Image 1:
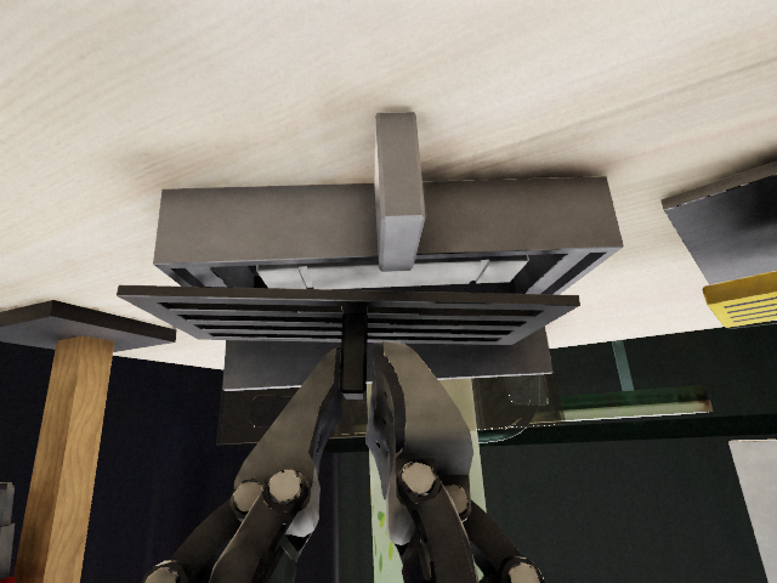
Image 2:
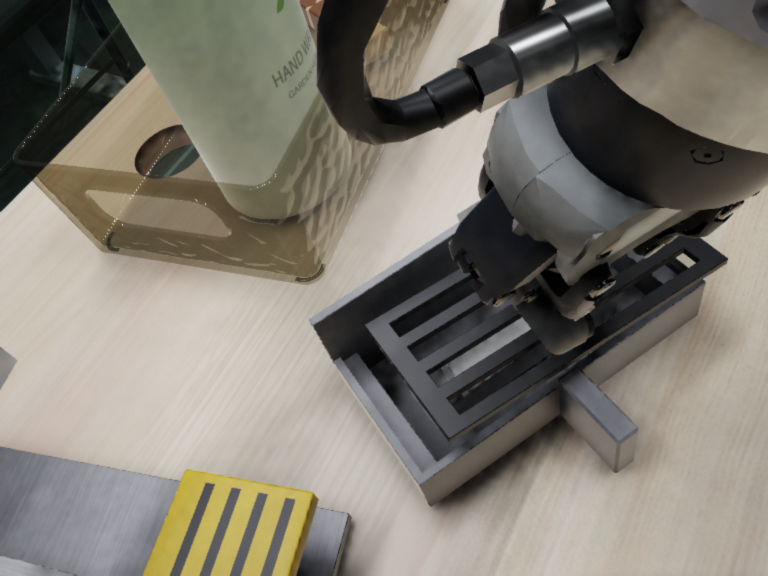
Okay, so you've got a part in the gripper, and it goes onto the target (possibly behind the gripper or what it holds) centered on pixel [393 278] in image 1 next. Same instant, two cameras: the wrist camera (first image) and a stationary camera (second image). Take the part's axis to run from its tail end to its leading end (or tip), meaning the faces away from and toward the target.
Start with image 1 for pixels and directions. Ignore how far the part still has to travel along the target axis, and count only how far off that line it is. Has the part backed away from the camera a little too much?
No
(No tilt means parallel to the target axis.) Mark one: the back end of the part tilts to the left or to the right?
left
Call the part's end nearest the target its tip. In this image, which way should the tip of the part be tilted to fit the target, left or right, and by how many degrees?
Left, 4 degrees
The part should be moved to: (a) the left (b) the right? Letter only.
b
